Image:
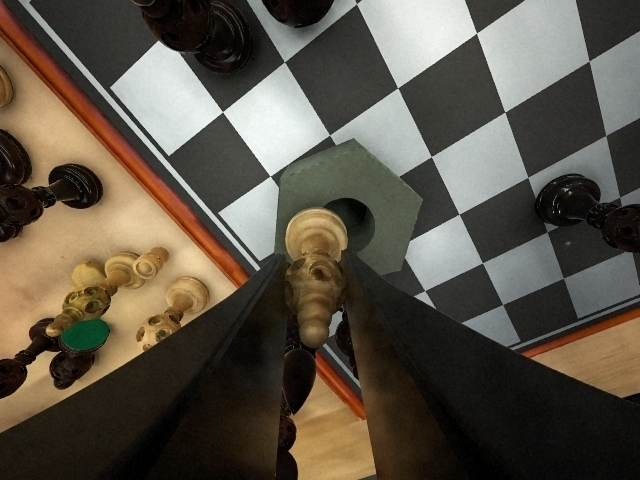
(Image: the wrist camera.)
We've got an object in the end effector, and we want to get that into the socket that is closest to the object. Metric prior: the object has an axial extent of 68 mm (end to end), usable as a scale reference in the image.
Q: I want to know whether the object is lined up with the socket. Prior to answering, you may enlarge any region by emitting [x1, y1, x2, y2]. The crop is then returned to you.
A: [210, 140, 430, 360]
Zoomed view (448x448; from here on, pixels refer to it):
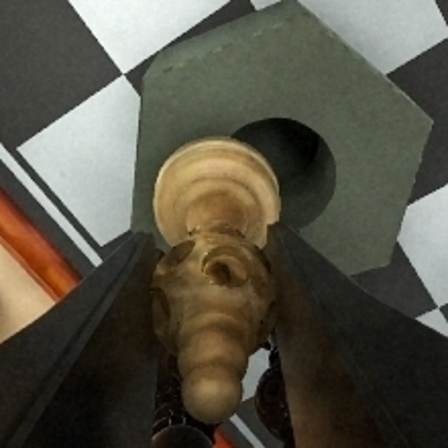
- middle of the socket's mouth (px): [274, 179]
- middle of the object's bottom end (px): [218, 193]
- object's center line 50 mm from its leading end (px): [211, 330]
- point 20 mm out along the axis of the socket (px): [280, 217]
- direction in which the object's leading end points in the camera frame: [0.01, -0.43, 0.90]
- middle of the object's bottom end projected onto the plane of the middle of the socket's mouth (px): [218, 185]
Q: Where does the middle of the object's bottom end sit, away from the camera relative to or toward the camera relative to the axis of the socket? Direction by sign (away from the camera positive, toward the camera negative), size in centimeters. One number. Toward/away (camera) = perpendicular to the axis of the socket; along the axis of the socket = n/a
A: 0.1
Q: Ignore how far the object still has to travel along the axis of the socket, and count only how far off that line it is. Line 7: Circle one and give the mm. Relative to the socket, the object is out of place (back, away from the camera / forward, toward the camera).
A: Back, away from the camera, 1 mm
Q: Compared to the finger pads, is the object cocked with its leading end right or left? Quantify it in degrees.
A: right, 2 degrees
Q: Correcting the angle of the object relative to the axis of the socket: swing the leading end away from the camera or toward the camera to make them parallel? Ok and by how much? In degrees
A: 0 degrees
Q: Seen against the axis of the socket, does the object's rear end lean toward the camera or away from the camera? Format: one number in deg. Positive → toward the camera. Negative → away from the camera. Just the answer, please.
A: 0
